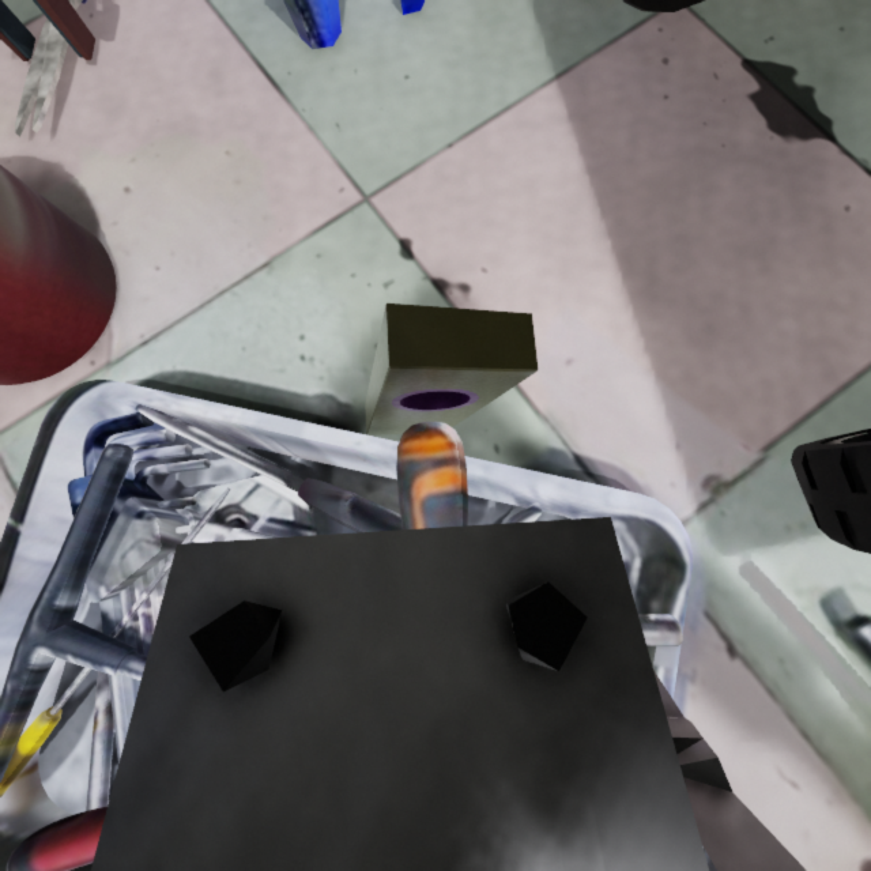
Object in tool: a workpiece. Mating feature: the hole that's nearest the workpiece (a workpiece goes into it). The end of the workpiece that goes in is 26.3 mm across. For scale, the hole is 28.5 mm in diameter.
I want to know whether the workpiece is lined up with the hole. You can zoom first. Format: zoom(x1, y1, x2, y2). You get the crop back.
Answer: zoom(350, 380, 530, 560)
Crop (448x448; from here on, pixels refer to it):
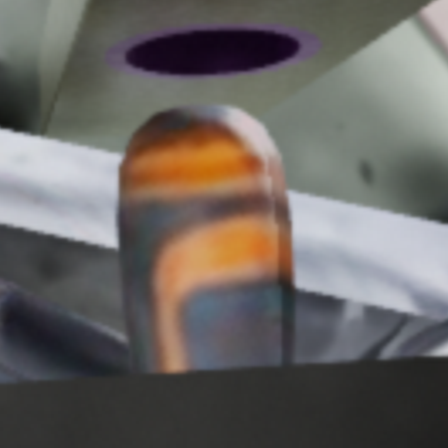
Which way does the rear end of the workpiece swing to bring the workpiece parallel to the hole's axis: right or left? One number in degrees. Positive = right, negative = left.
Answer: -0.1
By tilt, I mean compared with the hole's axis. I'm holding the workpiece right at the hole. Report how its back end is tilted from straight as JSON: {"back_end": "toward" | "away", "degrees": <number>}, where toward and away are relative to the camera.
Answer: {"back_end": "away", "degrees": 6.8}
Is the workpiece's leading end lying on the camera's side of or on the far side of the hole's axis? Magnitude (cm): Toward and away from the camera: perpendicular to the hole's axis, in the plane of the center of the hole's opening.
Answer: 0.0 cm
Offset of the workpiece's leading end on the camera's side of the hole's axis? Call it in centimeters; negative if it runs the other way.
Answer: 0.0
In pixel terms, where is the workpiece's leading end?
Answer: (196, 105)
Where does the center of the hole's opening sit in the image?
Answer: (212, 54)
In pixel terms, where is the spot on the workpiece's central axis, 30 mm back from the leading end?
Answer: (208, 292)
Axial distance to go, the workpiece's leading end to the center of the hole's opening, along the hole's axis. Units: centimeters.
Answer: 0.8 cm
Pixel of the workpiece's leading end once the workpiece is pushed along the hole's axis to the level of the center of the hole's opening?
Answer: (193, 55)
